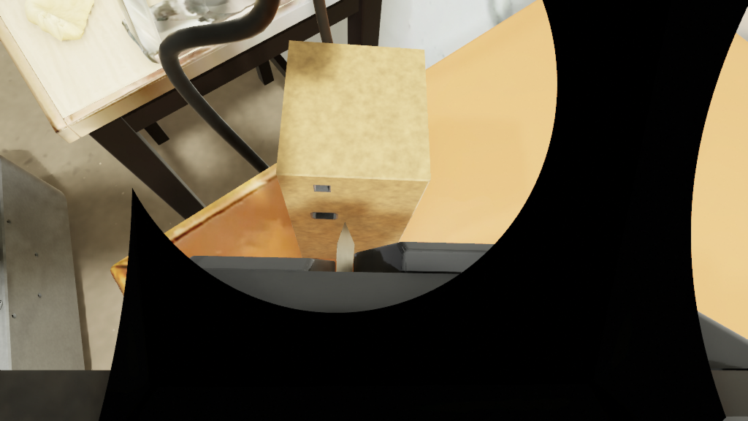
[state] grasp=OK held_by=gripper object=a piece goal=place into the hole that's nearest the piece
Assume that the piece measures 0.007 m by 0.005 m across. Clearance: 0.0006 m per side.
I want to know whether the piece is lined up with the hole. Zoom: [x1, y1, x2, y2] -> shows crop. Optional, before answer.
[290, 180, 410, 300]
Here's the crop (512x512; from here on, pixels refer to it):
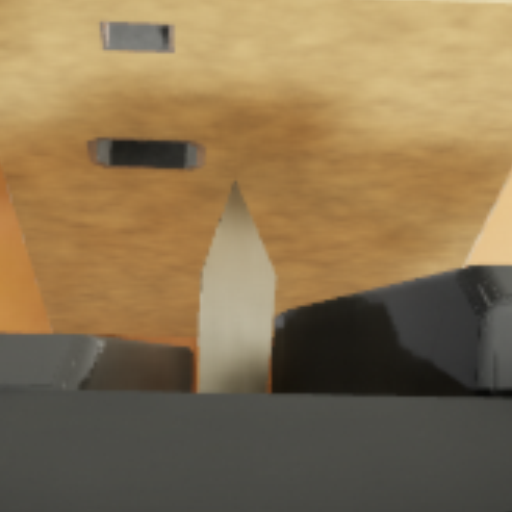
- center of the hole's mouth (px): (146, 154)
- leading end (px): (235, 180)
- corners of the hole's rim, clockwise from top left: (94, 139), (196, 142), (196, 168), (98, 165)
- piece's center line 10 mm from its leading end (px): (232, 298)
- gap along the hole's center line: 2.0 mm
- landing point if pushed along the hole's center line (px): (236, 157)

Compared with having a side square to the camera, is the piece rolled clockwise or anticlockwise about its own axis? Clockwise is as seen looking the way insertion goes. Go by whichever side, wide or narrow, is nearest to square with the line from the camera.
clockwise

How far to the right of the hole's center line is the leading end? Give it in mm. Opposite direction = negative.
7.3

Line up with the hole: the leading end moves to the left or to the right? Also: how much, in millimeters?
7.3 mm left

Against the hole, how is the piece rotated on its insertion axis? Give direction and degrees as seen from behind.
Clockwise 7.8°

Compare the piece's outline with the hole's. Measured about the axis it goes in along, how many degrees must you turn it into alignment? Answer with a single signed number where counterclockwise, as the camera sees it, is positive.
+7.8 degrees
